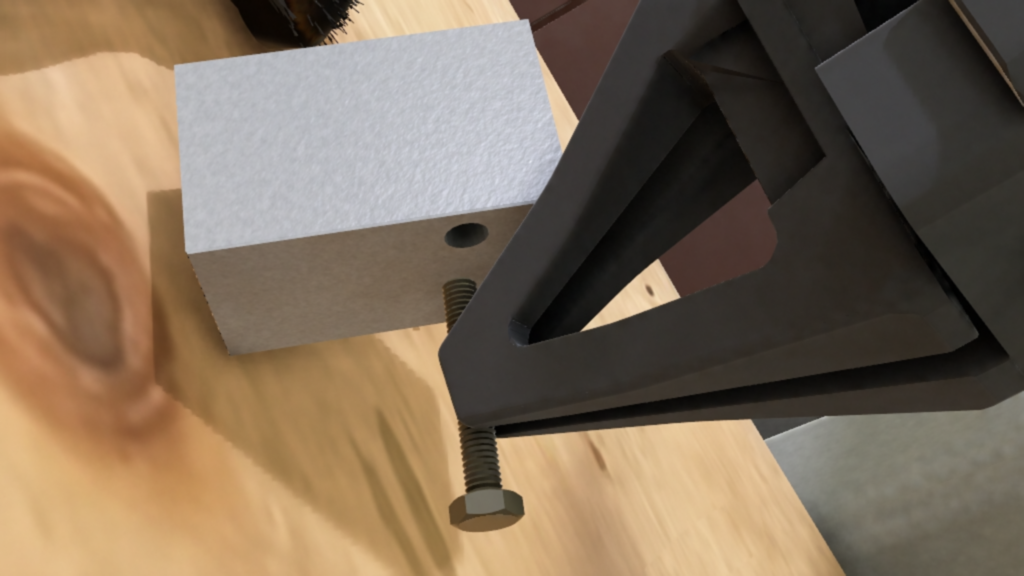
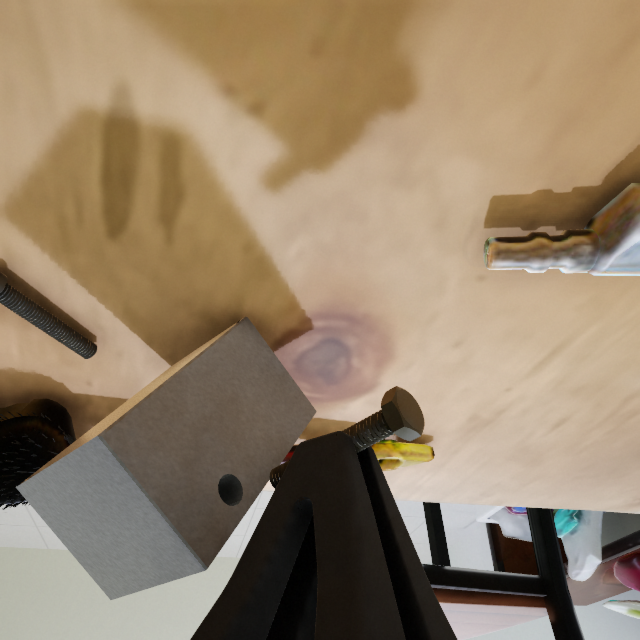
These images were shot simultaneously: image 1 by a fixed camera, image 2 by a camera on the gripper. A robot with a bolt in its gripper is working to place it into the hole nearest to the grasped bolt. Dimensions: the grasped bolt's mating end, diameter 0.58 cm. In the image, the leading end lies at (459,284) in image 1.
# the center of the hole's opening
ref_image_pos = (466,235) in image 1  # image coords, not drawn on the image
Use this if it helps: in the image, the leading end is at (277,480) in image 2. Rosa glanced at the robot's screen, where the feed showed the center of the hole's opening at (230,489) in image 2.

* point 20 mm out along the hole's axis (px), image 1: (486,335)
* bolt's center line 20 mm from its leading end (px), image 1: (472,395)
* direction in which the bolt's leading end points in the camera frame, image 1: [-0.13, -0.89, 0.44]
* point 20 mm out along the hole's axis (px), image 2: (286,466)
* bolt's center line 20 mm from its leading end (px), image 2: (336,448)
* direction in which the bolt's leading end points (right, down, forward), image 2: [-0.72, 0.50, 0.48]
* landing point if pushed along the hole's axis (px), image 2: (245,493)
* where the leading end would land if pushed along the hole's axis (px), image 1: (448,226)

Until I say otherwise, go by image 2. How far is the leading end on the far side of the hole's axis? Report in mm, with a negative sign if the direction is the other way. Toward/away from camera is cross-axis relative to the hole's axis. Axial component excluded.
+4.5

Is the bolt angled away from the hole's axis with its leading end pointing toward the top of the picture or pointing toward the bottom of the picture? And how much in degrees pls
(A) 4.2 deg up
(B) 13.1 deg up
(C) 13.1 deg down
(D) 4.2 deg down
D

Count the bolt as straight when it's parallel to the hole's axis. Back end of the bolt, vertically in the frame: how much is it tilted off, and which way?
4.2°, up

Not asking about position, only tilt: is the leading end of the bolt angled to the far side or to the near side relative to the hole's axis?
near side

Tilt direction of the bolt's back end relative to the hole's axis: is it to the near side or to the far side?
far side

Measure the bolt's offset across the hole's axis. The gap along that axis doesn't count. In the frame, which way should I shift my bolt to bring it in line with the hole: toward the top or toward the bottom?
top

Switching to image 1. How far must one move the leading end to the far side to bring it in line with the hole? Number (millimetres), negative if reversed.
+4.1
